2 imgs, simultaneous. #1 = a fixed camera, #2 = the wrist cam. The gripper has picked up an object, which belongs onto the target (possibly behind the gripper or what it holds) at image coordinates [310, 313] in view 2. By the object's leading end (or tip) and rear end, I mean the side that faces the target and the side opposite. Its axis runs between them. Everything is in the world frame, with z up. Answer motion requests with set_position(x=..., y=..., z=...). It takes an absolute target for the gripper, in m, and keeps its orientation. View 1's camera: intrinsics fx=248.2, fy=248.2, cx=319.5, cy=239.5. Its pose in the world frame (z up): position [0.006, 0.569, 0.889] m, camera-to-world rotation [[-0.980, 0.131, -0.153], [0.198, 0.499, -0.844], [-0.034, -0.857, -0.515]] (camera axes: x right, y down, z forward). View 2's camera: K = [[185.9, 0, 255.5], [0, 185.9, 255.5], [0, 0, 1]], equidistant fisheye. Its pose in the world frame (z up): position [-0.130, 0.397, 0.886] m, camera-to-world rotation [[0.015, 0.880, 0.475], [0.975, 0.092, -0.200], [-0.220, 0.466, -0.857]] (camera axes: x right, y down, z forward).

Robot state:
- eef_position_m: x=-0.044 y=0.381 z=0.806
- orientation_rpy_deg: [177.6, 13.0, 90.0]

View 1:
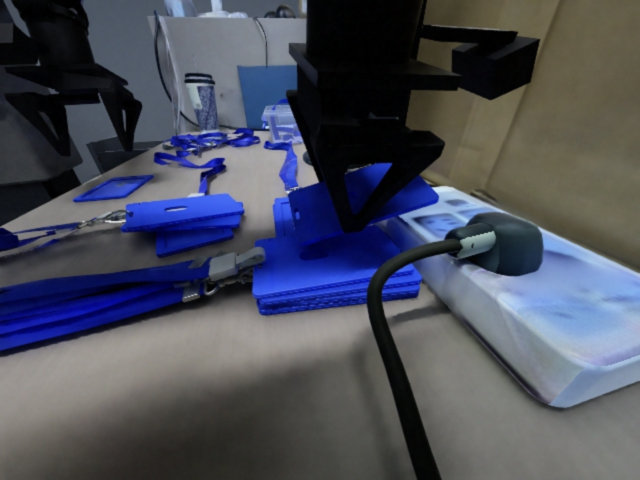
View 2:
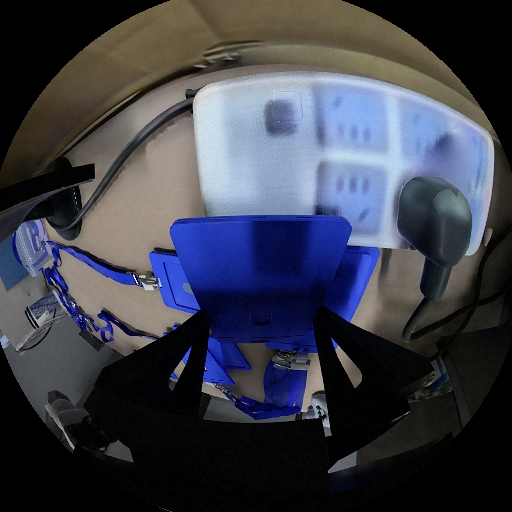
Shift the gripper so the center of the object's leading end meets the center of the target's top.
set_position(x=-0.011, y=0.414, z=0.778)
